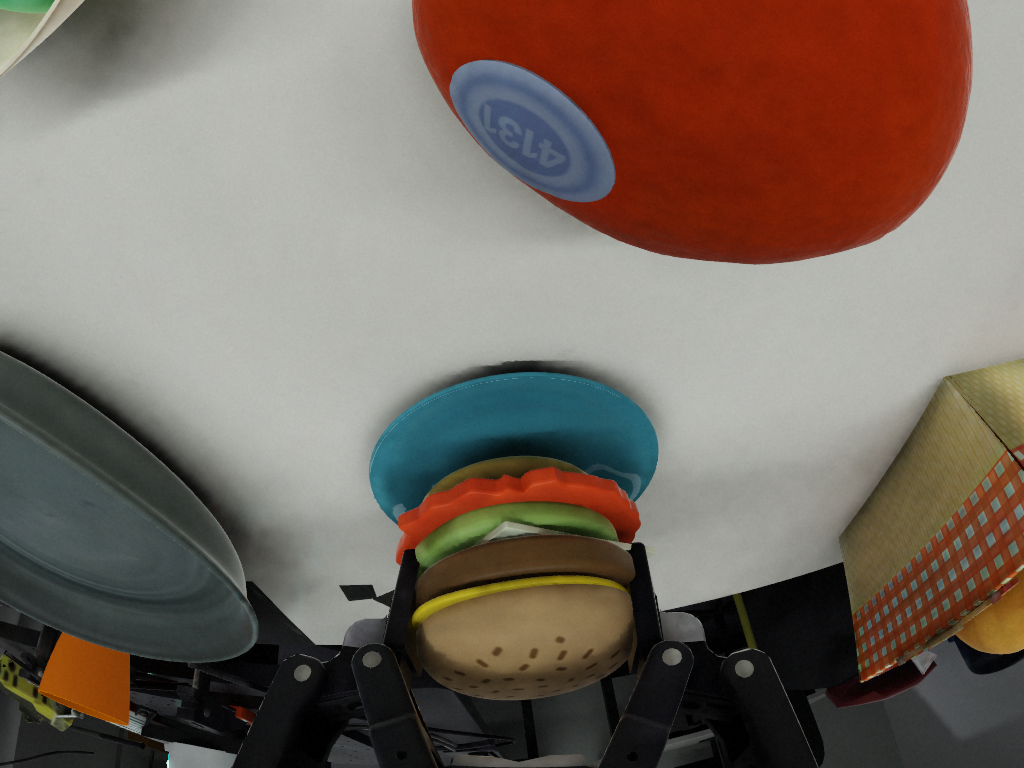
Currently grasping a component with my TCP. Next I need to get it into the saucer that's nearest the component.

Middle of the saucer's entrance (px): [519, 483]
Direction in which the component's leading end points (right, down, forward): [-0.10, -0.69, 0.72]
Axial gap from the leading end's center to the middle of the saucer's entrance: 3 mm
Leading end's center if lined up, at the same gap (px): [520, 490]
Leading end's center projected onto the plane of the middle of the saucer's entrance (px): [509, 497]
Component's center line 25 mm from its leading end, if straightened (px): [518, 568]
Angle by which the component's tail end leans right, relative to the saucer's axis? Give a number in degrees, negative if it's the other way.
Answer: 0
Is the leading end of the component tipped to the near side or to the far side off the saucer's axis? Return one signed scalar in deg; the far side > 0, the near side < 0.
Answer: -1
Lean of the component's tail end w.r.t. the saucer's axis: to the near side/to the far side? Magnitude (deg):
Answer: Far side, 1 degree
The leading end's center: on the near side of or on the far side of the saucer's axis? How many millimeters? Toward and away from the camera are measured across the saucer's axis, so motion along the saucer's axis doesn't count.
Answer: Far side, 8 mm
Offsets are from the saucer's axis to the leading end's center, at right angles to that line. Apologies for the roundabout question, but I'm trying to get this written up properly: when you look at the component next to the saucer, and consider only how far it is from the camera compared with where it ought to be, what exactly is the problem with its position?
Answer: It's too far from the camera
